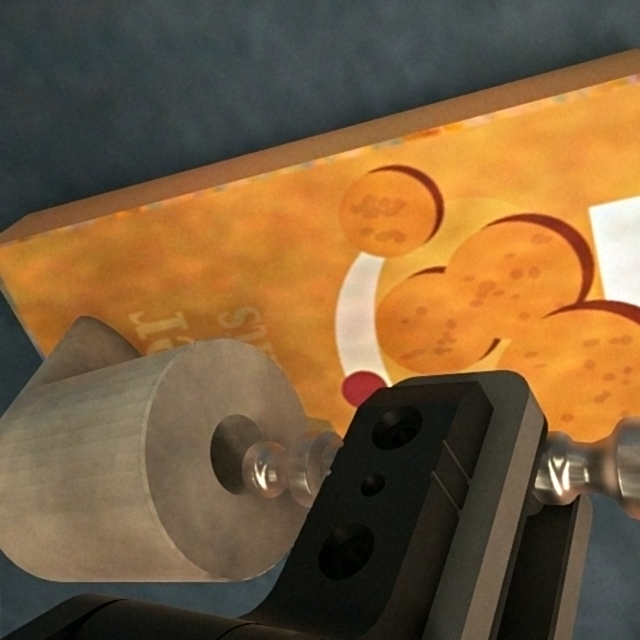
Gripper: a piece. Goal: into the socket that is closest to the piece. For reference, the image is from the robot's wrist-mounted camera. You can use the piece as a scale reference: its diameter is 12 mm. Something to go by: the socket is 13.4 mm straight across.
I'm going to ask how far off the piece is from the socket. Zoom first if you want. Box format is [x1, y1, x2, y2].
[130, 340, 350, 560]
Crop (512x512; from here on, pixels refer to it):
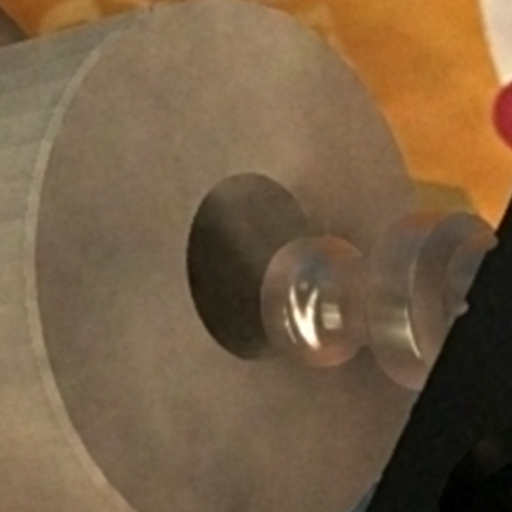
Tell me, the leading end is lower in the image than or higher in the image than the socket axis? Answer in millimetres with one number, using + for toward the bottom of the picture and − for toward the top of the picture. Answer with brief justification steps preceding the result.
Leading end at [292, 301], socket at [255, 265]
Gap along the axis ≈ 0.6 mm
Pushed straight in, it lands at [286, 301]
Its miss has a component of 39.8 px toward the bottom of the picture
Scale that way ≈ 14.03 px/mm
Offset = 39.8 / 14.03 = 2.8 mm
=> 2.8
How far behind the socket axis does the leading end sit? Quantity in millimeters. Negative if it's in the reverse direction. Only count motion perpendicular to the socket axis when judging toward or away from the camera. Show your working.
Leading end at [292, 301], socket at [255, 265]
Gap along the axis ≈ 0.6 mm
Pushed straight in, it lands at [286, 301]
Its miss has a component of 26.8 px away from the viewer
Scale that way ≈ 9.63 px/mm
Offset = 26.8 / 9.63 = 2.8 mm
=> 2.8
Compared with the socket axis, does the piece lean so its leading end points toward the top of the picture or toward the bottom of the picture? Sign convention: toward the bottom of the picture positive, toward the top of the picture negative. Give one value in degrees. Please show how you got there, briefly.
Leading end at [292, 301]
10 mm back along its center line: [398, 300]
If it were straight, that would be at [397, 287]
The difference has a component of 12.5 px toward the bottom of the picture
At about 14.72 px/mm, that's 12.5 / 14.72 = 0.8 mm
Its rear end leans asin(0.8 / 10) = 5° that way, so its leading end points toward the top of the picture
=> -5
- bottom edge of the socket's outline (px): [266, 361]
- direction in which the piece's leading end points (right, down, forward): [-0.78, 0.13, 0.61]
